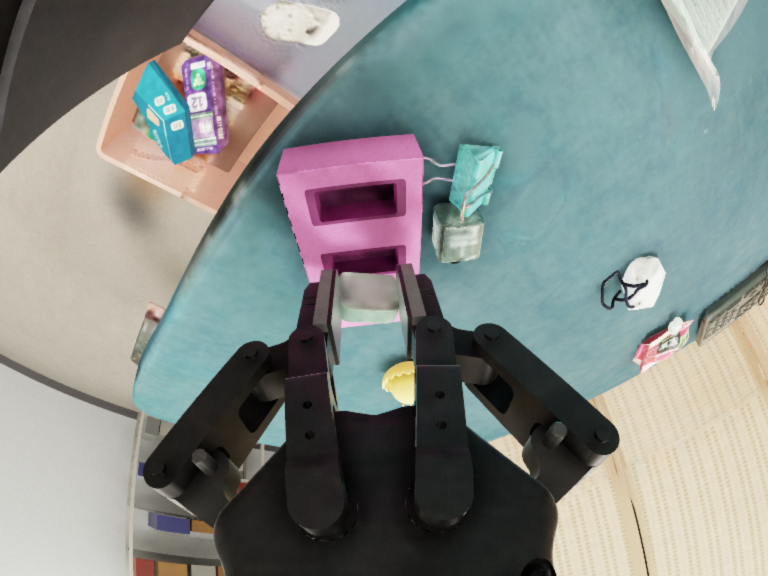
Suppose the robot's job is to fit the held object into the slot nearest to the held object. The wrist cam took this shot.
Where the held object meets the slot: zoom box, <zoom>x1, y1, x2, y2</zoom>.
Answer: <zoom>300, 210, 420, 330</zoom>
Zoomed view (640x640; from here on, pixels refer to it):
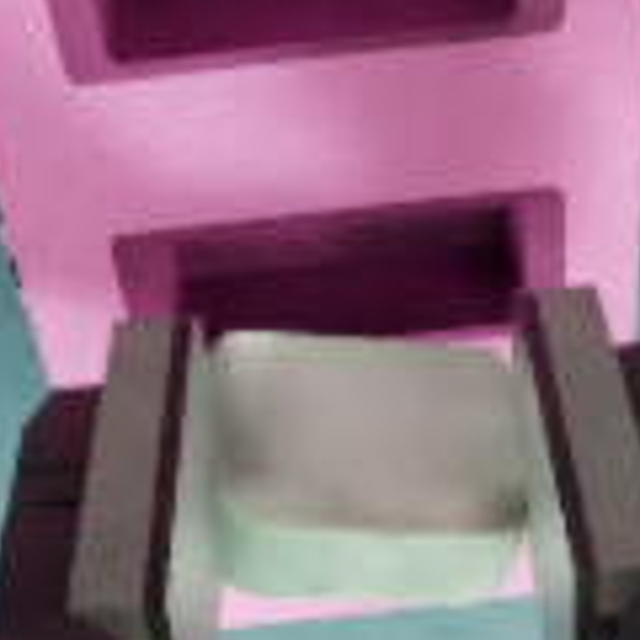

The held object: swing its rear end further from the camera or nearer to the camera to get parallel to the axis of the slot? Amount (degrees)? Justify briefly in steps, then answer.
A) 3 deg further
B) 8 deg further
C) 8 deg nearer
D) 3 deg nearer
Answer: If it were straight, the held object would be seen about 50° from end-on
It's seen about 47° from end-on
Its rear end leans 50 - 47 = 3° nearer to the camera, so its leading end points further from the camera
=> A

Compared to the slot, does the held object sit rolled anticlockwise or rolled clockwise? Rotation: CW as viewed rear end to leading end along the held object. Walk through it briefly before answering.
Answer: Across its leading end, its midline runs from [208, 367] to [495, 384]
Matched to the slot, that would run from [209, 391] to [498, 360]
So it's rolled about 14° clockwise
=> Clockwise

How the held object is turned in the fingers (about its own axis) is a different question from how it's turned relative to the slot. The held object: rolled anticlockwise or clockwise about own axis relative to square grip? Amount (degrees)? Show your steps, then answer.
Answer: Across its leading end, its midline runs from [208, 367] to [495, 384]
Square in the fingers, that would run from [208, 388] to [498, 362]
So it's rolled about 12° clockwise
=> 12 deg clockwise

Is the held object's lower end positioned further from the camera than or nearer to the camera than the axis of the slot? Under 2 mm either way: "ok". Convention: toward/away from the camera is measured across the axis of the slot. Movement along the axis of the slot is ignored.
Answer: Further

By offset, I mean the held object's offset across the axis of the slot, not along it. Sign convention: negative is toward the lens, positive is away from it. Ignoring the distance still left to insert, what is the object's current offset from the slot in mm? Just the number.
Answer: 3.0
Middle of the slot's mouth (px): [345, 284]
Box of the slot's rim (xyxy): [151, 203, 526, 361]
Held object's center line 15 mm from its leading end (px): [364, 507]
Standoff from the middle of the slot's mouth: 8.3 mm
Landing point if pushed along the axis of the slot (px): [346, 307]
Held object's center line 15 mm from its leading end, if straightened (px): [366, 512]
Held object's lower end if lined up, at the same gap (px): [351, 353]
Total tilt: 3 deg
